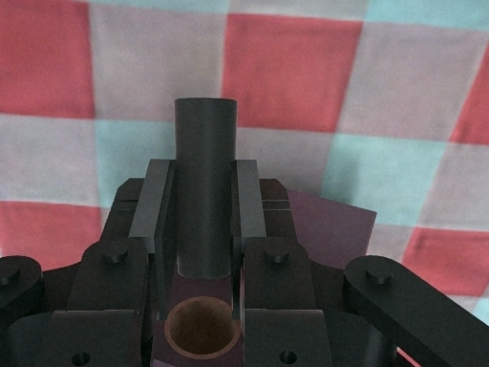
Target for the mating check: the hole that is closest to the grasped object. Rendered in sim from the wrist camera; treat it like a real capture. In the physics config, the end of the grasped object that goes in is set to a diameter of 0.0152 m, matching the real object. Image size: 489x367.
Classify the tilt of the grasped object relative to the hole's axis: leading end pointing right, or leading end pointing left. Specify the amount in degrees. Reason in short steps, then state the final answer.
Leading end at (204, 273)
30 mm back along its center line: (205, 157)
If it were straight, that would be at (204, 183)
The difference has a component of 1.4 px right
At about 4.17 px/mm, that's 1.4 / 4.17 = 0.3 mm
Its rear end leans asin(0.3 / 30) = 1° that way, so its leading end points left
Answer: Left, 1 deg
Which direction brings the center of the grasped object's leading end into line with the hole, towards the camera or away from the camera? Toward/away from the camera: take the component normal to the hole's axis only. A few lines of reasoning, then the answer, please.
Leading end at (204, 273), hole at (202, 326)
Gap along the axis ≈ 13.8 mm
Pushed straight in, it lands at (204, 307)
Its miss has a component of 18.3 px away from the camera
Scale that way ≈ 2.99 px/mm
Offset = 18.3 / 2.99 = 6.1 mm
Answer: Towards
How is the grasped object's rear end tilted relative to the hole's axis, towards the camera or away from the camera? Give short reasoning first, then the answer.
If it were straight, the grasped object would be seen about 42° from end-on
It's seen about 76° from end-on
Its rear end leans 76 - 42 = 34° away from the camera, so its leading end points towards the camera
Answer: Away
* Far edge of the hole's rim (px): (202, 300)
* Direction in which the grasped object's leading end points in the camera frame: [-0.01, 1.00, 0.08]
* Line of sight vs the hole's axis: 37 deg
